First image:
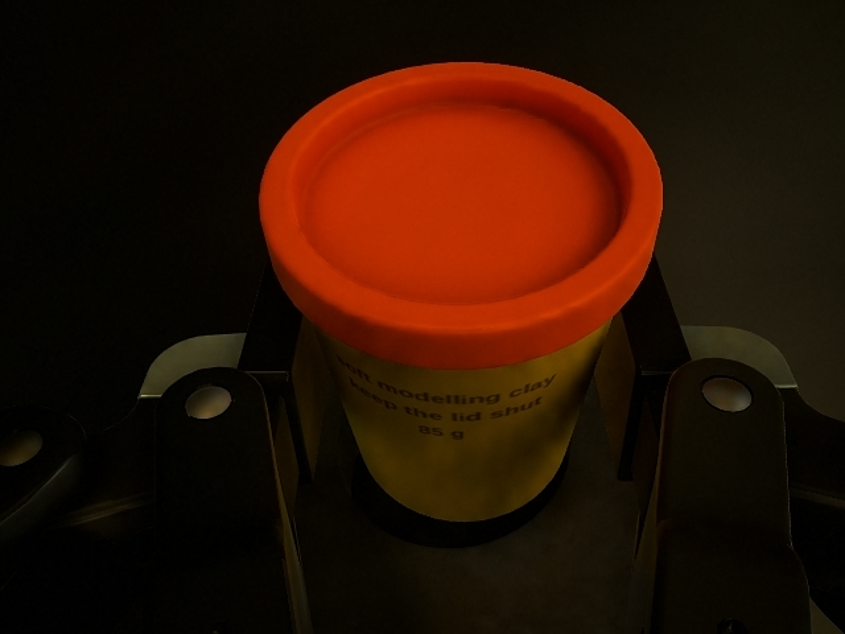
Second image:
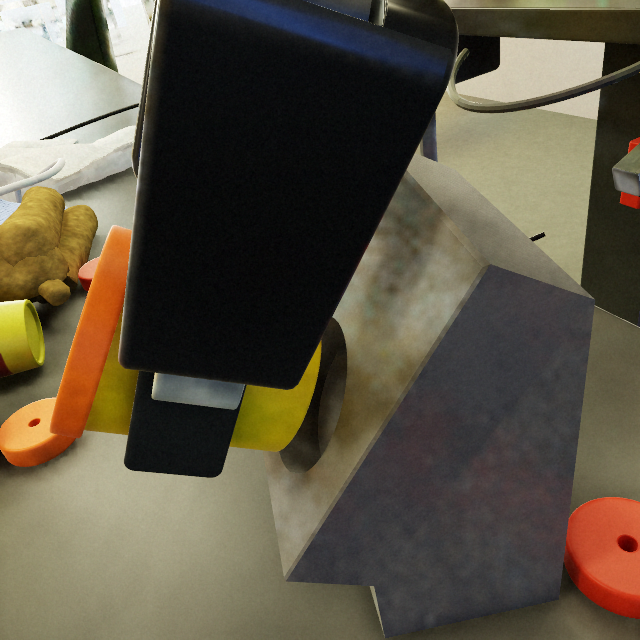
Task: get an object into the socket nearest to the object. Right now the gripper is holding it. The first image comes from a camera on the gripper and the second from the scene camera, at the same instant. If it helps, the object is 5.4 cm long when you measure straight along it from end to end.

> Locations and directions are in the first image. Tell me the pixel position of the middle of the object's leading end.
(462, 422)
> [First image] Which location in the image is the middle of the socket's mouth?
(452, 434)
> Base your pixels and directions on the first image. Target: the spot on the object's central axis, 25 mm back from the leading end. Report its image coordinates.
(460, 327)
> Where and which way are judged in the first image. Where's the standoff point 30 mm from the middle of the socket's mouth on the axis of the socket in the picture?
(434, 322)
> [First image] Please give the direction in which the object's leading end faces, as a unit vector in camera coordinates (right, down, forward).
[0.05, 0.66, 0.75]
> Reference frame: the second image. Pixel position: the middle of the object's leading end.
(291, 382)
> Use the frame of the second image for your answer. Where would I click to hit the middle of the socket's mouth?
(308, 393)
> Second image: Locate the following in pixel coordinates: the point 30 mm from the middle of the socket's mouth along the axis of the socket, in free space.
(200, 372)
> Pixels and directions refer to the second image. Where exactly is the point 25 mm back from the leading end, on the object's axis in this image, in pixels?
(201, 359)
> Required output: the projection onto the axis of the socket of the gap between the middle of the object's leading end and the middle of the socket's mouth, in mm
4.9
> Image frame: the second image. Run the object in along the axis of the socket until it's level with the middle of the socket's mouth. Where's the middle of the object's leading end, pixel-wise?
(307, 385)
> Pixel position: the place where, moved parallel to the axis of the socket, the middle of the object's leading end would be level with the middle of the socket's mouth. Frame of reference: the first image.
(464, 438)
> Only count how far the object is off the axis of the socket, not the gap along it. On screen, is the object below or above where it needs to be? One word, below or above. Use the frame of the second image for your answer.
above
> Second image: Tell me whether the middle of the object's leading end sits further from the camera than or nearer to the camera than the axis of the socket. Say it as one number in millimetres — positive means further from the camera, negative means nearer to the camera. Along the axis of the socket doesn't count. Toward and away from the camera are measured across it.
+1.3
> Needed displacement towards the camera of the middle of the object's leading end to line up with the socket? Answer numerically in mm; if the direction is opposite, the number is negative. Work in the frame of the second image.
+1.3
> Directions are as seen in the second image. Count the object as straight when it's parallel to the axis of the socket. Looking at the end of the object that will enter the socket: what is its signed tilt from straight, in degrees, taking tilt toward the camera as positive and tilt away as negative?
3°
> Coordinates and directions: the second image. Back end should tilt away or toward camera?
toward
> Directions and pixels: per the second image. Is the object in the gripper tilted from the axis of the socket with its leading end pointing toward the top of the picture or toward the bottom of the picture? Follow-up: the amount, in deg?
3° down
